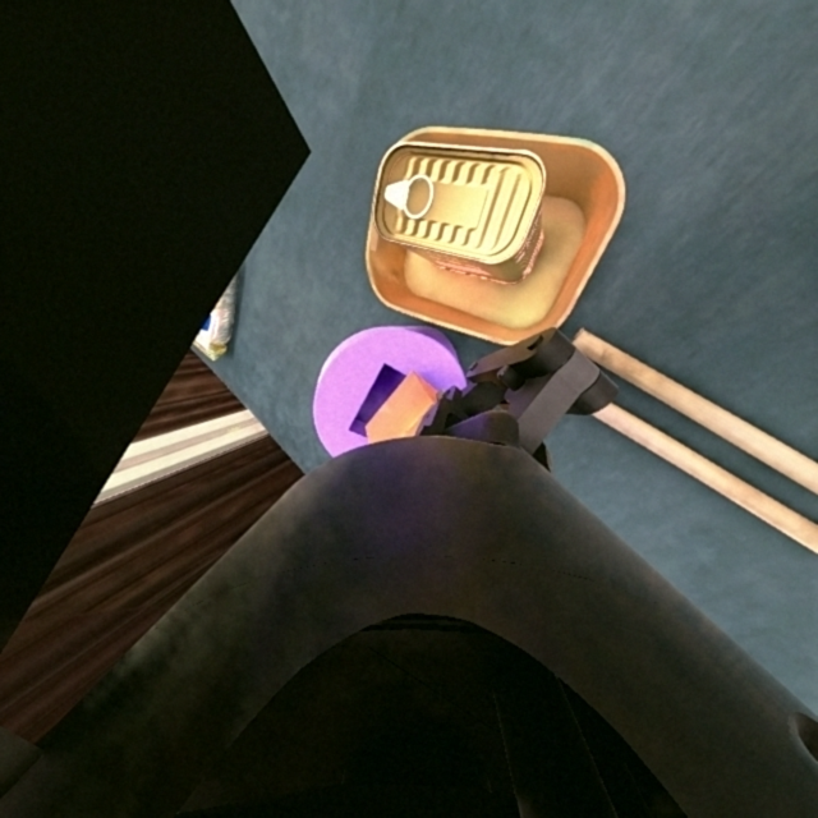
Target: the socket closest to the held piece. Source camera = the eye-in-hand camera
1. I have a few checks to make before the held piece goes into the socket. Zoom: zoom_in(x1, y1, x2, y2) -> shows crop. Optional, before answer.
zoom_in(310, 290, 530, 510)
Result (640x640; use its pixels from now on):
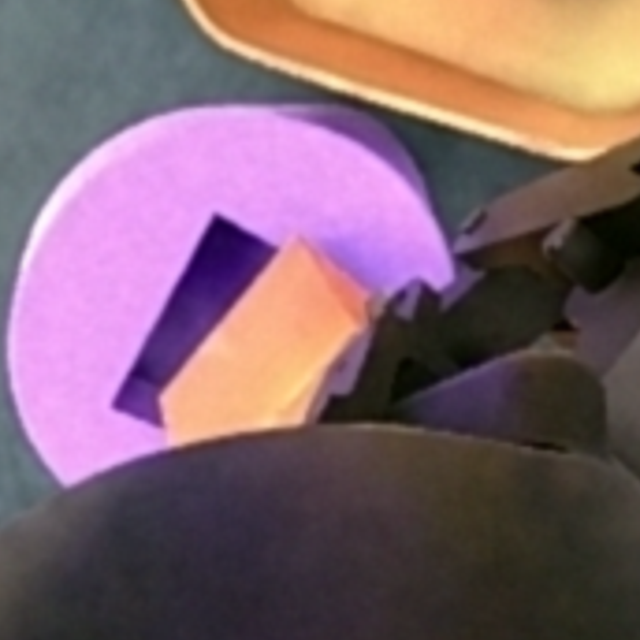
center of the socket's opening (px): (251, 354)
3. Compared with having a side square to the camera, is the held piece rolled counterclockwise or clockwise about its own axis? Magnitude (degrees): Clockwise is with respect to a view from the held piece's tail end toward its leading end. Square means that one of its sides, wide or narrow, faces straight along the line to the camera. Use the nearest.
22° counterclockwise
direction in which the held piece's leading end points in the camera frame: [-0.25, -0.43, 0.87]
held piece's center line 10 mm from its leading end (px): (309, 386)
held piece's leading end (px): (298, 368)
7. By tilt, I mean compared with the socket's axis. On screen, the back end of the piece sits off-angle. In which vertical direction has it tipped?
Down
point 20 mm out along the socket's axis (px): (268, 385)
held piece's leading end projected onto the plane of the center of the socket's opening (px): (291, 357)
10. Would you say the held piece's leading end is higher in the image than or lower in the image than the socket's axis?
lower
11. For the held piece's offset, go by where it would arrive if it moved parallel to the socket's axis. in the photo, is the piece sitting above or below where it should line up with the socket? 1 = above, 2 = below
2
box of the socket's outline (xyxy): [106, 211, 387, 476]
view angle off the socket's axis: 25°
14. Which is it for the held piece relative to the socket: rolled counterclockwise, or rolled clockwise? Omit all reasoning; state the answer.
clockwise
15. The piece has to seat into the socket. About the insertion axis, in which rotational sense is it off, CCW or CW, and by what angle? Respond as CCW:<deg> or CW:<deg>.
CW:9
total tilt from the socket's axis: 5°
